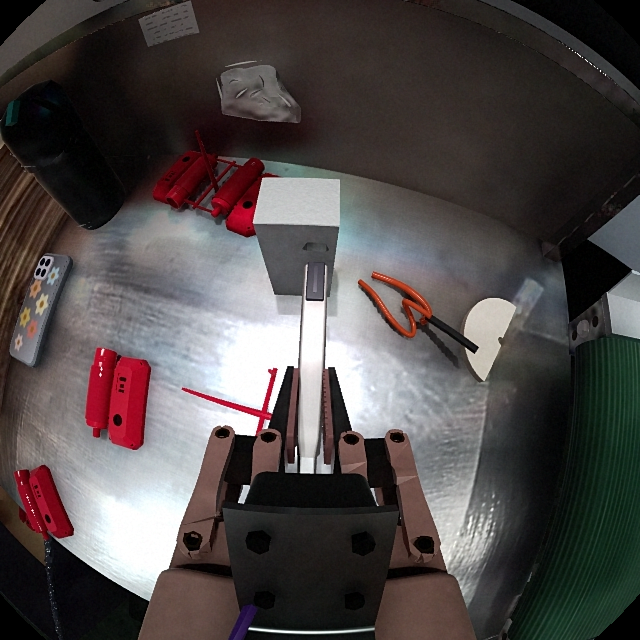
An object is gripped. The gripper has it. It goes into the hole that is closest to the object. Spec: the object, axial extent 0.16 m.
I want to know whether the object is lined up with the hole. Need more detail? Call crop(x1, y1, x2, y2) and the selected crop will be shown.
crop(230, 210, 390, 370)
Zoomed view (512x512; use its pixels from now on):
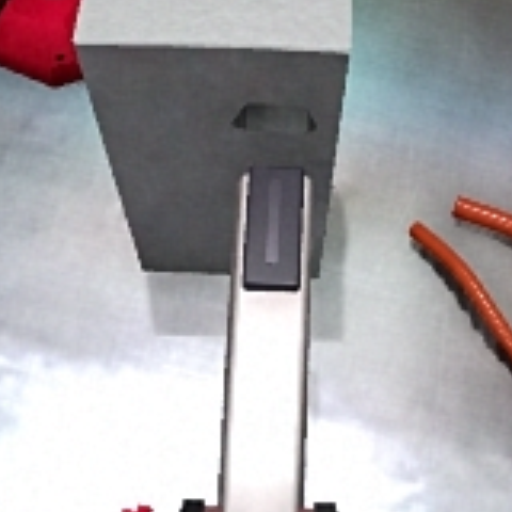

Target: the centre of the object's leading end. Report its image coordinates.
(275, 174)

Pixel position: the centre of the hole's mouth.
(274, 118)

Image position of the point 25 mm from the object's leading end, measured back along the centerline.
(269, 280)

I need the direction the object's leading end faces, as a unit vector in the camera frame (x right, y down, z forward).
[0.04, -0.95, 0.31]

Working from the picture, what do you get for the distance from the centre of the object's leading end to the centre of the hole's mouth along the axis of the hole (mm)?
12.8

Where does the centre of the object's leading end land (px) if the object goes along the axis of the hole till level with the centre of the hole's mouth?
(278, 124)

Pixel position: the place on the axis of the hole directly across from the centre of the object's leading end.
(271, 168)

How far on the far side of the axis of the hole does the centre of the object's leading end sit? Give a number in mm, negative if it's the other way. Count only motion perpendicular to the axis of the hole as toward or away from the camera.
2.4

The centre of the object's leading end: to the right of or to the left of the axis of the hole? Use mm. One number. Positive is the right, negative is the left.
0.9

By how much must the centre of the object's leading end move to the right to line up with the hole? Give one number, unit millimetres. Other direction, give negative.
-0.9
